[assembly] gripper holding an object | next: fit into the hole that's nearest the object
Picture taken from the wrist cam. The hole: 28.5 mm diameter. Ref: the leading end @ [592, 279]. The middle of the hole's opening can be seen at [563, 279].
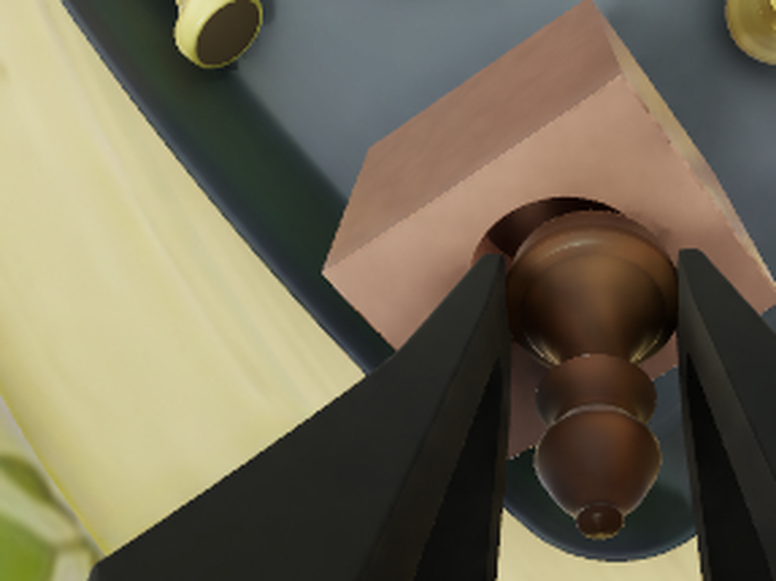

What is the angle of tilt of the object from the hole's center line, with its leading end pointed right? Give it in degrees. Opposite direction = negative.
4.5
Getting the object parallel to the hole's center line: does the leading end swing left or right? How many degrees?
Left, 4.5°
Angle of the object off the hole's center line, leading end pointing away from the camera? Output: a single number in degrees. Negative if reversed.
1.2
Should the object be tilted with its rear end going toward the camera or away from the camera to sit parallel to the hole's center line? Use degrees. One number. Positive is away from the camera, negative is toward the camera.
1.2
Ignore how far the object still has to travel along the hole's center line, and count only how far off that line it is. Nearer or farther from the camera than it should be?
nearer
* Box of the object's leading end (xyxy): [510, 207, 674, 345]
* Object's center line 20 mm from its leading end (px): [594, 359]
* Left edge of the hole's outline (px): [470, 292]
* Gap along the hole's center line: 3.2 mm
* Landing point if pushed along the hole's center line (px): [590, 268]
